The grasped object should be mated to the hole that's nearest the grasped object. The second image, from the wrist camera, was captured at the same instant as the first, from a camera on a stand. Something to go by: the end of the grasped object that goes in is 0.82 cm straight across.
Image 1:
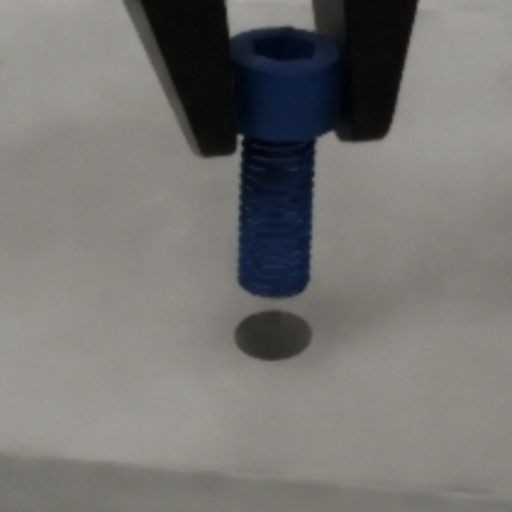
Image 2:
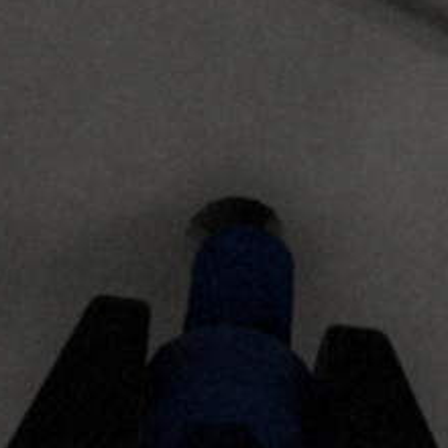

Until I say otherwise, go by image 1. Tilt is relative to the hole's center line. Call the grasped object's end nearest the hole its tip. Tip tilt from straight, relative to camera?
6° toward the camera.

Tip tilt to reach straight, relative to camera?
6° away from the camera.

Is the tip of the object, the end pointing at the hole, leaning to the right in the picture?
No

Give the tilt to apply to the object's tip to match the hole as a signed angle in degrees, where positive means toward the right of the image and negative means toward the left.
+3°

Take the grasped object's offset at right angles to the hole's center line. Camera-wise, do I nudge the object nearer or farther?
farther

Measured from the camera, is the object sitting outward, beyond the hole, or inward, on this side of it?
Inward

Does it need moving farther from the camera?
Yes.
